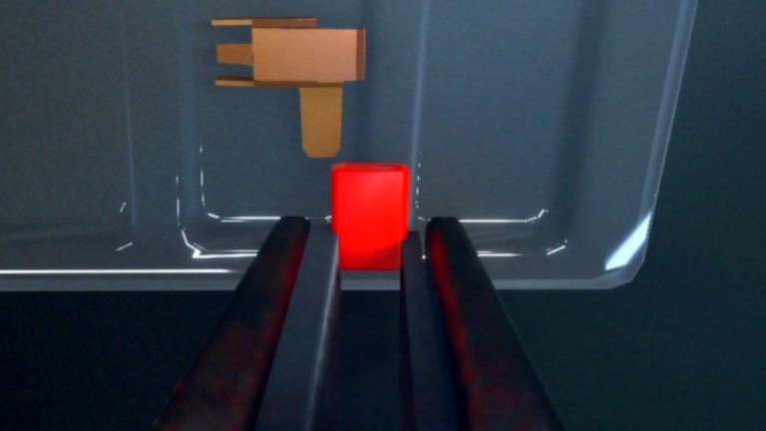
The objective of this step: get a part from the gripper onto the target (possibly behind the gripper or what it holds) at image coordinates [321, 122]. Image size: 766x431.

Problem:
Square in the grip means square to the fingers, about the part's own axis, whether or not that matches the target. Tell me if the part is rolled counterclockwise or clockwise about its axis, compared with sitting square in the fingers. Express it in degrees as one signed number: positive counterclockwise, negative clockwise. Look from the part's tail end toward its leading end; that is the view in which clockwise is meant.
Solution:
-1

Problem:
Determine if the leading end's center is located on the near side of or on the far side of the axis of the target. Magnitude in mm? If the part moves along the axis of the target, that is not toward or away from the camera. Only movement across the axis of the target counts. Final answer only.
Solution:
10.0 mm to the far side

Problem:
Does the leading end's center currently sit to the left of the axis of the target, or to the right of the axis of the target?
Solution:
Right

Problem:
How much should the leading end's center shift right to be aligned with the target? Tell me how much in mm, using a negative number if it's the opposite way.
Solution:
-2.1

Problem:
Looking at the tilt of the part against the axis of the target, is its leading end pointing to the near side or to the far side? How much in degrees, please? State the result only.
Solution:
5 degrees to the far side

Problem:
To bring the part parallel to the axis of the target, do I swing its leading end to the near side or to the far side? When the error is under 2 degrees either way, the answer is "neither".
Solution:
Near side

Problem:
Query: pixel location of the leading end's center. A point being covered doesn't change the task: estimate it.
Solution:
(369, 210)

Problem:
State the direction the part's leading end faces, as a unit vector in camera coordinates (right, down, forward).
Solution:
[0.00, -0.30, 0.95]

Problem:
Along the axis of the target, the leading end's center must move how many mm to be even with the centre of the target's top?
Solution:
Hard to tell from nearly end-on: about 0 to 6 mm. A side view would settle it.

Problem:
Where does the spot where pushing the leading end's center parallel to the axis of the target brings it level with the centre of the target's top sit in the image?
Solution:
(365, 199)

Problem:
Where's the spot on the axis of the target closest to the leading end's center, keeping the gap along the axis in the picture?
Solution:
(323, 131)
